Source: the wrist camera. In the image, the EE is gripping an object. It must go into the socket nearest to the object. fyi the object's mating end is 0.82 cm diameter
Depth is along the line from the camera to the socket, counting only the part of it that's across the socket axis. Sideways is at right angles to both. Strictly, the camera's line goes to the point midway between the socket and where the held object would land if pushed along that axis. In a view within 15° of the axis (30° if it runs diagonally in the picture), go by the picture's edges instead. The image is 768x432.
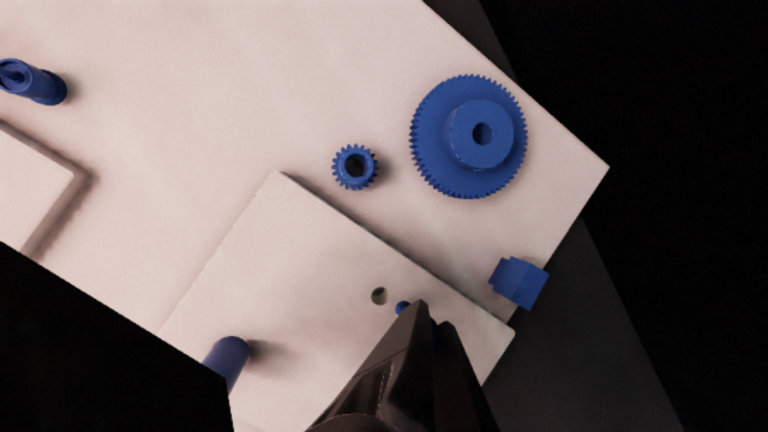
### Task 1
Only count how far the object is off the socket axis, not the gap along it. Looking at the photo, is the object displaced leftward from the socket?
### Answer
No
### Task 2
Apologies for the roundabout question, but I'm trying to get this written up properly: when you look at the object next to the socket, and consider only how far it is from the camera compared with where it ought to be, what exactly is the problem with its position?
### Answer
It's too far from the camera
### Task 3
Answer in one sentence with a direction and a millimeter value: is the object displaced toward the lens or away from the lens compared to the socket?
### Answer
It is displaced 10.5 mm away from the lens.
